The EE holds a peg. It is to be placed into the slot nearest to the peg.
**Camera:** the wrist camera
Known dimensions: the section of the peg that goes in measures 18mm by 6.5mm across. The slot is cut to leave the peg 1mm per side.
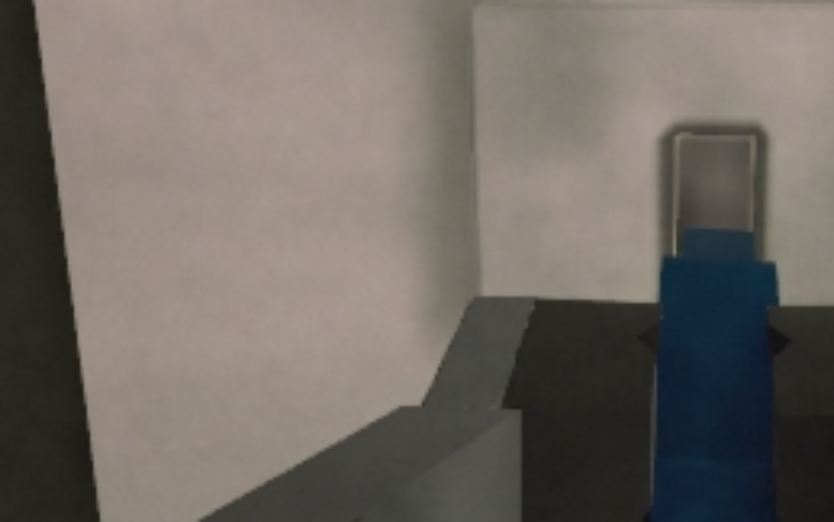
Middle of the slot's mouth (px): [714, 223]
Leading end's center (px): [717, 323]
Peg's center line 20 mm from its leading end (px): [717, 467]
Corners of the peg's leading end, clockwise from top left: [683, 227], [754, 228], [752, 417], [682, 415]
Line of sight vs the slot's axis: 30.7°
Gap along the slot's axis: 16.7 mm
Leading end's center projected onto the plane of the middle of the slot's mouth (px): [715, 223]
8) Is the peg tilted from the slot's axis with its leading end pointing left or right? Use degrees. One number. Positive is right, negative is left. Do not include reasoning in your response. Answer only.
0.7
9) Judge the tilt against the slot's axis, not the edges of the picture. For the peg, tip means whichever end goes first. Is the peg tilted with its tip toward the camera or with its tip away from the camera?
It's tilted 6.9° with its tip away from the camera.
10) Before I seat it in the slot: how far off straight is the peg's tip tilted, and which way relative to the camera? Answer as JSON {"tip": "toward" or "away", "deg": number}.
{"tip": "away", "deg": 6.9}
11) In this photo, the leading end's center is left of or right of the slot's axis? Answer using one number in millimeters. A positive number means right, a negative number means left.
0.1
